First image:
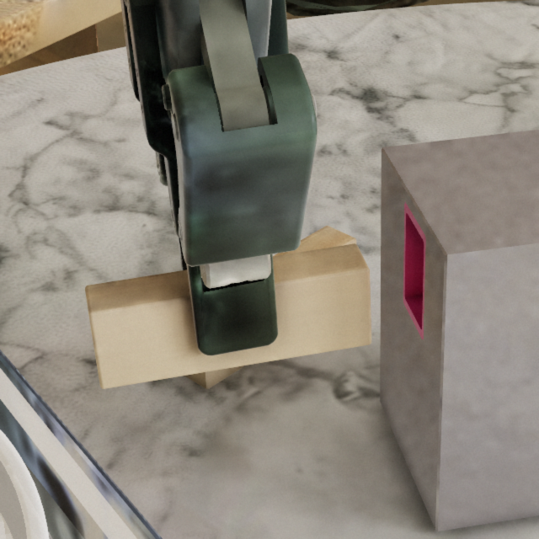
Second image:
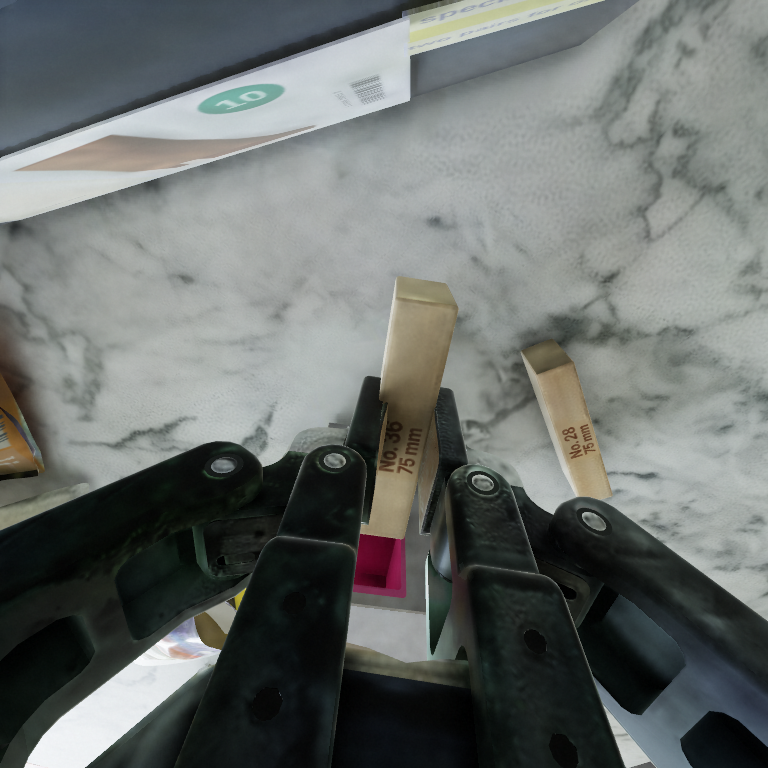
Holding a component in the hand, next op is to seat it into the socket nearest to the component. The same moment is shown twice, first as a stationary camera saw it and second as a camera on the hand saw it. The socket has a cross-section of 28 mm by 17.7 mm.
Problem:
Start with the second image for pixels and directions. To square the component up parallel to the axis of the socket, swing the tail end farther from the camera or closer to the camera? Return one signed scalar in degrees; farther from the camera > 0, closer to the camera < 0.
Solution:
-1
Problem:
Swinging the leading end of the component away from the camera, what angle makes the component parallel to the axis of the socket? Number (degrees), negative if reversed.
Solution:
+1
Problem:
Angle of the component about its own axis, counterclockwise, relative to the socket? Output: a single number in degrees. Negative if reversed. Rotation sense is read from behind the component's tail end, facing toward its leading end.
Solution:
-1
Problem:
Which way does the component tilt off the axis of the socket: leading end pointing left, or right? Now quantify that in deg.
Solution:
Right, 1°
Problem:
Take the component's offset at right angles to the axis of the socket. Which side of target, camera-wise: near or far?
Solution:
Far.
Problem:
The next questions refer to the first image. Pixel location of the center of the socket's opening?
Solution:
[413, 271]
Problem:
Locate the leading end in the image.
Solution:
[364, 293]
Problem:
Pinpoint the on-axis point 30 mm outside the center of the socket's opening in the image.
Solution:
[306, 284]
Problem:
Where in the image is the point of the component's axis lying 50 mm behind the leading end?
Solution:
[184, 322]
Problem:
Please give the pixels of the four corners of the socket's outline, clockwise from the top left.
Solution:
[406, 211], [424, 242], [421, 331], [404, 297]
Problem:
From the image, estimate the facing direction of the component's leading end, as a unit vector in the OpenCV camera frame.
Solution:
[0.98, -0.15, 0.13]
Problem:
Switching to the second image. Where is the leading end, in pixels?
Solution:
[382, 508]
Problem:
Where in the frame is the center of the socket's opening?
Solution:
[375, 548]
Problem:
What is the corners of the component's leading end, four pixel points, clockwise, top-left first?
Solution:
[364, 480], [403, 485], [404, 541], [357, 534]
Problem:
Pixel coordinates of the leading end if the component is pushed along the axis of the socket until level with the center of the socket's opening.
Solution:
[376, 535]
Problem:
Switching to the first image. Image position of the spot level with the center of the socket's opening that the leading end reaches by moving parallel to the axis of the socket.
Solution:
[413, 287]
